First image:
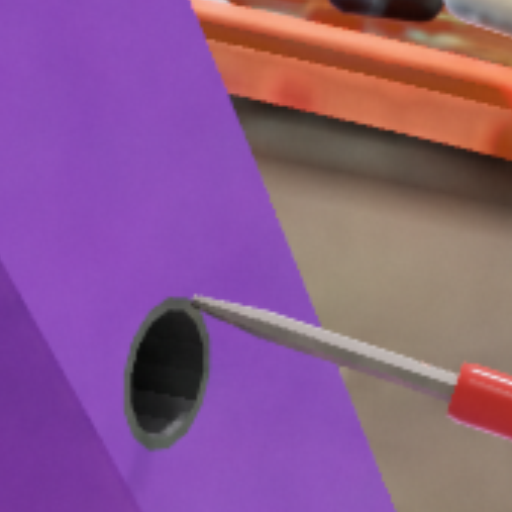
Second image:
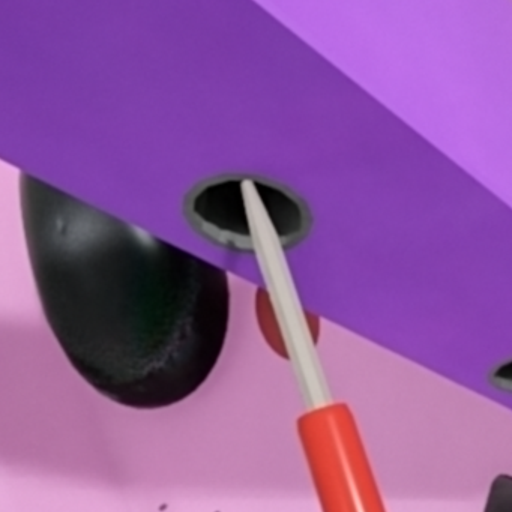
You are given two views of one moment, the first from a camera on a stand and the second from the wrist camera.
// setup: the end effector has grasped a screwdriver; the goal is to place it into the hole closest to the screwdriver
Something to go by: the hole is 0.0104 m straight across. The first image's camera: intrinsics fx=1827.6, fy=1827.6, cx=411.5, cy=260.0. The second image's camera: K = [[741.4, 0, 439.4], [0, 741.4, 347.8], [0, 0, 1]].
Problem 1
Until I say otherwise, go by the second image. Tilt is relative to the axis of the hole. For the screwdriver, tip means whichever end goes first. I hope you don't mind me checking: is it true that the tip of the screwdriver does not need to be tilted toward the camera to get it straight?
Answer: Yes
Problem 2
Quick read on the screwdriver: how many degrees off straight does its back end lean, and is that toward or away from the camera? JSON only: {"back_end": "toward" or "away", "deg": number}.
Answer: {"back_end": "away", "deg": 8}
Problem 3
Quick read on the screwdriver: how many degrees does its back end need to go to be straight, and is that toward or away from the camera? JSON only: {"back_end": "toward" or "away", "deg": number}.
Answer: {"back_end": "toward", "deg": 8}
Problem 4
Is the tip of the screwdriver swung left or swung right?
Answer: It's swung left.
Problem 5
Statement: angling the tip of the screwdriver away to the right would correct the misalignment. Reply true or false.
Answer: true
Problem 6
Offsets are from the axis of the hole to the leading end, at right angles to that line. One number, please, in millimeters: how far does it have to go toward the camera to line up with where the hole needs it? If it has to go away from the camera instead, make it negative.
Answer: -6.0 mm
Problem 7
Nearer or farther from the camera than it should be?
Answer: nearer
